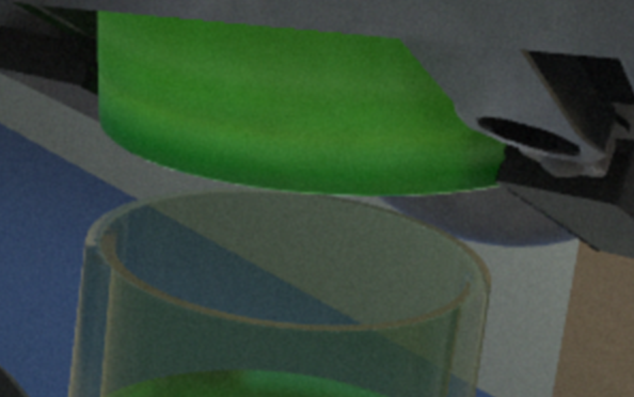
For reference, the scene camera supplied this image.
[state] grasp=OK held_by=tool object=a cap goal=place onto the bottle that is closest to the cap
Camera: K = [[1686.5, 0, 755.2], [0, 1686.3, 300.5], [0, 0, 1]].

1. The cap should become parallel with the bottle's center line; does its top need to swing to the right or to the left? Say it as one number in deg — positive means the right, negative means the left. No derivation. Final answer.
5
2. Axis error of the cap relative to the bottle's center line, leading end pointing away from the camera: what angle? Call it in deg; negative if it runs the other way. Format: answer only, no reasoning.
-1
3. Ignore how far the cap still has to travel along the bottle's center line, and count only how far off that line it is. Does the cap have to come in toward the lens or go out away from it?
in
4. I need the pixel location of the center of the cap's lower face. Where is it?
(349, 125)
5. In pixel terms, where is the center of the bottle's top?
(295, 255)
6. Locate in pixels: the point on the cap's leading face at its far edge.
(354, 69)
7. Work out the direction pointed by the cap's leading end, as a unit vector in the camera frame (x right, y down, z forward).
[-0.11, 0.93, 0.35]
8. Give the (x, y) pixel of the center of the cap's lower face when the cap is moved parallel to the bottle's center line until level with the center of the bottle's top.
(336, 235)
